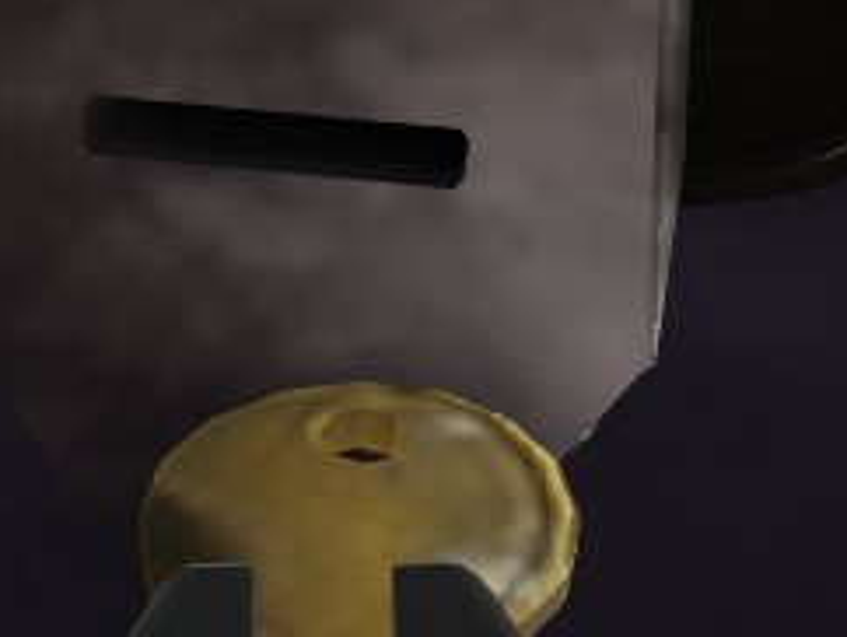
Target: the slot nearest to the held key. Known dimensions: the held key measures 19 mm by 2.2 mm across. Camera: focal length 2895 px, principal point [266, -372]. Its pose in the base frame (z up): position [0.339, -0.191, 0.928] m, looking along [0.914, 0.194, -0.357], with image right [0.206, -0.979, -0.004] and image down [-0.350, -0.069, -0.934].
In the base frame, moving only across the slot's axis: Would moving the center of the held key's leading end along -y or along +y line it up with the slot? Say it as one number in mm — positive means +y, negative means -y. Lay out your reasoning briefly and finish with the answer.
Move right ≈ -7.9 mm, along [0.00, -0.96, -0.28]
Move to the far side ≈ -0.1 mm, along [0.00, 0.28, -0.96]
y: -7.9 × -0.96 + -0.1 × 0.28 = 7.6 mm
So: +7.6

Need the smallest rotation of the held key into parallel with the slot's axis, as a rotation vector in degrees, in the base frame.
[0, 0, -9]

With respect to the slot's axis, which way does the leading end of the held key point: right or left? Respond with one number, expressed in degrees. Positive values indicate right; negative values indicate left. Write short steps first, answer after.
Leading end at [356, 396]
10 mm back along its center line: [352, 539]
If it were straight, that would be at [314, 535]
The difference has a component of 37.1 px right
At about 23.59 px/mm, that's 37.1 / 23.59 = 1.6 mm
Its rear end leans asin(1.6 / 10) = 9° that way, so its leading end points left
So: -9

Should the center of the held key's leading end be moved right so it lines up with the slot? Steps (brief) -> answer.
Leading end at [356, 396], slot at [272, 141]
Gap along the axis ≈ 17.4 mm
Pushed straight in, it lands at [416, 196]
Its miss has a component of 153.7 px right
Scale that way ≈ 19.5 px/mm
Offset = 153.7 / 19.5 = 7.9 mm
So: No

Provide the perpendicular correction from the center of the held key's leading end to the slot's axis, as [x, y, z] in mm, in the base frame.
[0.0, 7.5, 2.3]

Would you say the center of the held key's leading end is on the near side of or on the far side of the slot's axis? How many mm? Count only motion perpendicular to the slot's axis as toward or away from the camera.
0.1 mm to the far side

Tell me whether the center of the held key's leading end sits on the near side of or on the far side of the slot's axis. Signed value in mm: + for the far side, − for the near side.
+0.1
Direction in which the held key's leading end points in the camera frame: [0.05, -0.36, 0.93]
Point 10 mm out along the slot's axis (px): [230, 247]
